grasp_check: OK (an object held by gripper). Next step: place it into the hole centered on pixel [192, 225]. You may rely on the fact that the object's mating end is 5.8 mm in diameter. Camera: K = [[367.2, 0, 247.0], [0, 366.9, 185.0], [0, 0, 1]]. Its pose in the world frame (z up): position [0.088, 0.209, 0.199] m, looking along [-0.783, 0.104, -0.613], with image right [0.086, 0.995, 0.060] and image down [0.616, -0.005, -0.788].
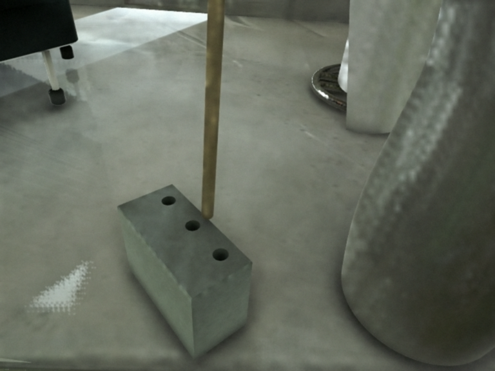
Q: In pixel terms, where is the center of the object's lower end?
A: (207, 217)
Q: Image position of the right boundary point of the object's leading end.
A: (213, 217)
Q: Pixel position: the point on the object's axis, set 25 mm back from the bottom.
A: (209, 171)
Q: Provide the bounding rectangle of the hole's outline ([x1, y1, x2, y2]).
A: [185, 220, 200, 231]
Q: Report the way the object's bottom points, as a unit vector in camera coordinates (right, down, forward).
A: [-0.09, 0.84, 0.53]
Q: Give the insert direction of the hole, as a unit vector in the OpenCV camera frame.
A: [-0.06, 0.79, 0.61]
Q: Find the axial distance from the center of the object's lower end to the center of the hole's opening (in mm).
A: 1 mm
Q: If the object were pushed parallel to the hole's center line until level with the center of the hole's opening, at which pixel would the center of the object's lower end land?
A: (207, 218)
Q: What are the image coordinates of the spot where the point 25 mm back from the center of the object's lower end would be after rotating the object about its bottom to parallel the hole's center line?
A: (207, 174)
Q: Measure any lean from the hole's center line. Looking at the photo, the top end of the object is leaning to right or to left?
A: right
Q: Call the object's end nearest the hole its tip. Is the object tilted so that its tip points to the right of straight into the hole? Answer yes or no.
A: no
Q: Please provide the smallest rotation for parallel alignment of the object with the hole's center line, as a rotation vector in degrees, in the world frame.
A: [2, 6, 0]
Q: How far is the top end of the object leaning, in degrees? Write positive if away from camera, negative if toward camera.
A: +5°
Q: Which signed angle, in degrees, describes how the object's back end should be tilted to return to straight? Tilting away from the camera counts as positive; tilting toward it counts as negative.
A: -5°
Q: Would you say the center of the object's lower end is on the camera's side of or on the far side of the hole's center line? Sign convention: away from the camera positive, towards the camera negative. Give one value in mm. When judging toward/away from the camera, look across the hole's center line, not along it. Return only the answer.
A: +5
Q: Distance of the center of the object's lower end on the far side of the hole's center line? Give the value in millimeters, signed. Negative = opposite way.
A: +5
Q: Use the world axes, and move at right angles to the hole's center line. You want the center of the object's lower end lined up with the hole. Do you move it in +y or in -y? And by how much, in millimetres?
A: -y, 7 mm
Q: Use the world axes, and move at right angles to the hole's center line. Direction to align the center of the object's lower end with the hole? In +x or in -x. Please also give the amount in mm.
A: +x, 5 mm
